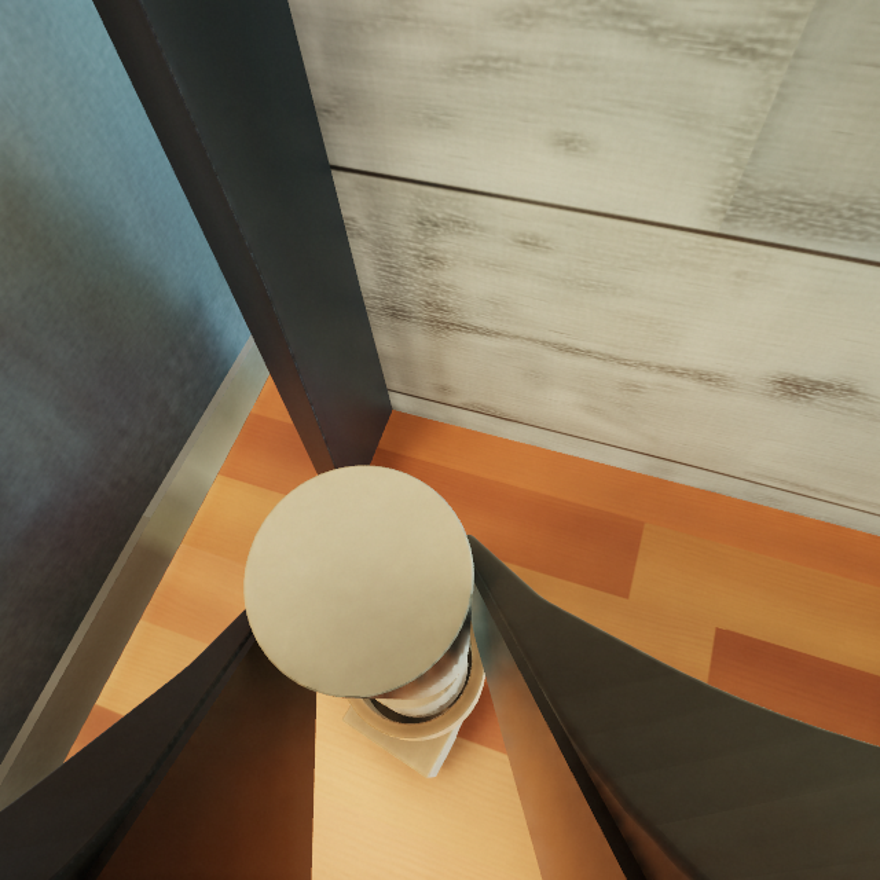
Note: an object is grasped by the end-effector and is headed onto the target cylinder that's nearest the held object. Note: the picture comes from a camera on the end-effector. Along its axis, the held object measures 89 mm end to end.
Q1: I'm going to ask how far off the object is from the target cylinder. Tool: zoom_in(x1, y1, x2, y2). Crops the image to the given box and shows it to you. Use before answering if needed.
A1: zoom_in(260, 420, 630, 790)
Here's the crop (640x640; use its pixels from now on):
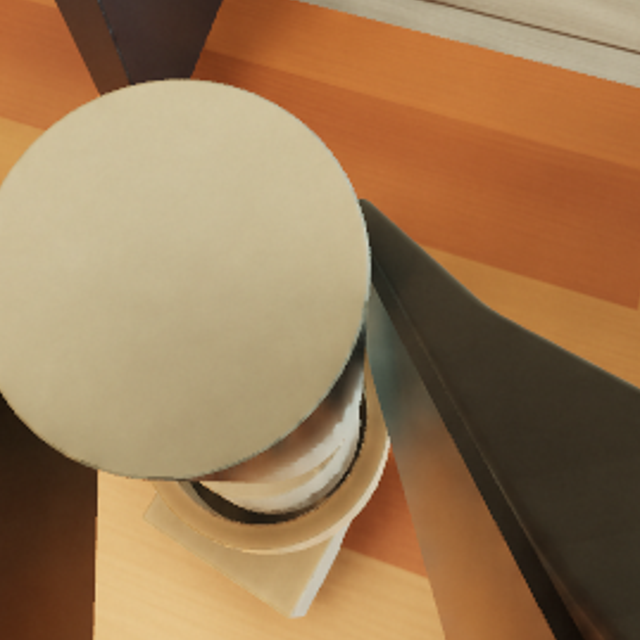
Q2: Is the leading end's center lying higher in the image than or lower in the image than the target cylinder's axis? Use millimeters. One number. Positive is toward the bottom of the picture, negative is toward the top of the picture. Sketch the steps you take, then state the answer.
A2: Leading end at [264, 377], target cylinder at [256, 394]
Gap along the axis ≈ 3.5 mm
Pushed straight on, it lands at [266, 381]
Its miss has a component of 13.7 px toward the top of the picture
Scale that way ≈ 6.97 px/mm
Offset = 13.7 / 6.97 = 2.0 mm
Answer: -2.0
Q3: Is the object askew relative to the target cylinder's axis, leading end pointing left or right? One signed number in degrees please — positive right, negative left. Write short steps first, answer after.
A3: Leading end at [264, 377]
50 mm back along its center line: [228, 334]
If it were straight, that would be at [212, 293]
The difference has a component of 16.5 px right
At about 9.46 px/mm, that's 16.5 / 9.46 = 1.7 mm
Its rear end leans asin(1.7 / 50) = 2° that way, so its leading end points left
Answer: -2
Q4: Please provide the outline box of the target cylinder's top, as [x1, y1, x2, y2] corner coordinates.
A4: [158, 298, 353, 499]
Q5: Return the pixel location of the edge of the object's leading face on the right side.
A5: [362, 376]
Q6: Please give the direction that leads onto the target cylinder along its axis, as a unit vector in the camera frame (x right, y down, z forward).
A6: [0.07, 0.45, 0.89]
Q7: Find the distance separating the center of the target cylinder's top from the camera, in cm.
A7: 17.4 cm
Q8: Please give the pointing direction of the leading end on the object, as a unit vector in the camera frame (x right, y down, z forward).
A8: [0.04, 0.37, 0.93]
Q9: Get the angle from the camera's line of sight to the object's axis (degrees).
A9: 7
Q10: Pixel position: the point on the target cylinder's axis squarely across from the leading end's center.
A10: [253, 391]
